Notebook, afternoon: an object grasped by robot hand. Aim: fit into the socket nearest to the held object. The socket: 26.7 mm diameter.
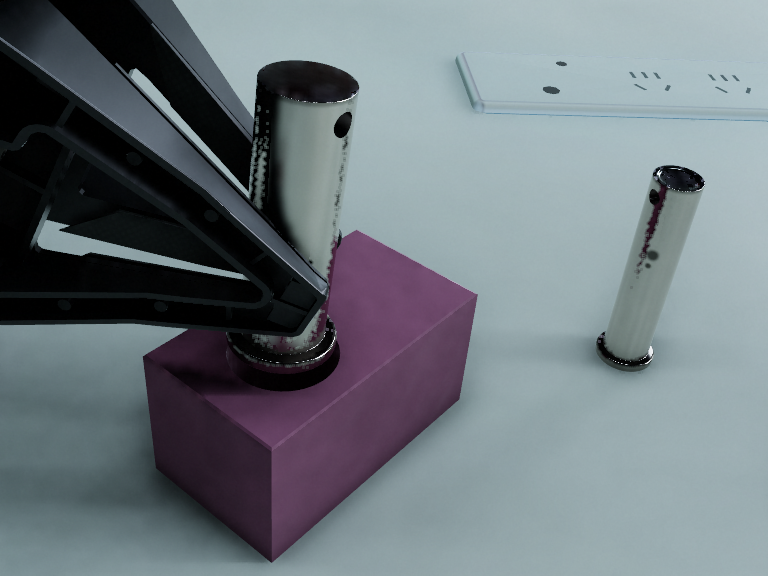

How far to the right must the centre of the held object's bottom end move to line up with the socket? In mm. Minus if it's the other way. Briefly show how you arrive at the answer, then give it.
Lower end at (281, 338), socket at (283, 351)
Gap along the axis ≈ 3.7 mm
Pushed straight in, it lands at (281, 350)
Its miss has a component of 2.6 px to the left
Scale that way ≈ 4.26 px/mm
Offset = 2.6 / 4.26 = 0.6 mm
Final answer: 0.6
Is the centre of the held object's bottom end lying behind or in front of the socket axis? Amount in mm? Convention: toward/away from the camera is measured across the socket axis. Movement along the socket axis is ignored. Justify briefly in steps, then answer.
Lower end at (281, 338), socket at (283, 351)
Gap along the axis ≈ 3.7 mm
Pushed straight in, it lands at (281, 350)
Its miss has a component of 1.1 px away from the viewer
Scale that way ≈ 2.83 px/mm
Offset = 1.1 / 2.83 = 0.4 mm
Final answer: 0.4 mm behind
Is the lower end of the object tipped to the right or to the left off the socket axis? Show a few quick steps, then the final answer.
Lower end at (281, 338)
50 mm back along its center line: (301, 147)
If it were straight, that would be at (282, 149)
The difference has a component of 19.0 px to the right
At about 5.01 px/mm, that's 19.0 / 5.01 = 3.8 mm
Its rear end leans asin(3.8 / 50) = 4° that way, so its lower end points to the left
Final answer: Left
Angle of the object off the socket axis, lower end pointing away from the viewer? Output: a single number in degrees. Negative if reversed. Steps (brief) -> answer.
Lower end at (281, 338)
50 mm back along its center line: (301, 147)
If it were straight, that would be at (282, 149)
The difference has a component of 3.5 px away from the viewer
At about 2.44 px/mm, that's 3.5 / 2.44 = 1.4 mm
Its rear end leans asin(1.4 / 50) = 2° that way, so its lower end points toward the viewer
Final answer: -2
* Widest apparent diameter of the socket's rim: 114 px
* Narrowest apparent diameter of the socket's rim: 75 px
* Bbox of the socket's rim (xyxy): [226, 315, 340, 391]
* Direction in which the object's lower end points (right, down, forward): [-0.15, 0.80, 0.58]
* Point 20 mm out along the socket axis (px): (284, 284)
